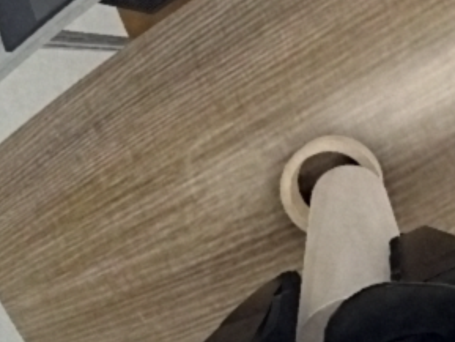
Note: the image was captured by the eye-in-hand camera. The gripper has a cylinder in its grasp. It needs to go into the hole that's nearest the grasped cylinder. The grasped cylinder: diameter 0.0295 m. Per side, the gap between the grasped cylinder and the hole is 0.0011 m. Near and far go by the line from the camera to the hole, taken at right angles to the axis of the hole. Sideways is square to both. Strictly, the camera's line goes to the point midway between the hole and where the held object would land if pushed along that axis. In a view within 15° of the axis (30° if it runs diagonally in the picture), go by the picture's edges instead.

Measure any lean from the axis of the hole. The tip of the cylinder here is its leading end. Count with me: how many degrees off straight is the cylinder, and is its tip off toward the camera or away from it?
2 degrees, toward the camera.

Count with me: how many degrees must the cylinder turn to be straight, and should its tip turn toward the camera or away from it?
2 degrees, away from the camera.

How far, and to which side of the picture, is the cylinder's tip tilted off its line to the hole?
9° to the left

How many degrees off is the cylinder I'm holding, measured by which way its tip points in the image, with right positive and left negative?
-9°

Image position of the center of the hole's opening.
(330, 191)

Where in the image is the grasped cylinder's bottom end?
(349, 200)

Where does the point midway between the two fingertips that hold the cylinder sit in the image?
(360, 291)

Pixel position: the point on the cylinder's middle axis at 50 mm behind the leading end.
(355, 261)

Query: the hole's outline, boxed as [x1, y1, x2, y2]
[290, 151, 371, 230]

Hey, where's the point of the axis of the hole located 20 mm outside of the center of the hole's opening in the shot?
(323, 206)

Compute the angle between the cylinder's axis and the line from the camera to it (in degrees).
21 degrees

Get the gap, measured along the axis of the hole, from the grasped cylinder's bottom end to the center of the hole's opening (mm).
3 mm

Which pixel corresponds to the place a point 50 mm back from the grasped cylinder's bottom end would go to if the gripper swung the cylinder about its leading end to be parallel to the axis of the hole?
(333, 247)

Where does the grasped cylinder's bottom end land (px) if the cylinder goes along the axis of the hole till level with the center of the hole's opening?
(349, 198)

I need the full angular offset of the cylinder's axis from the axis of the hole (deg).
9 degrees
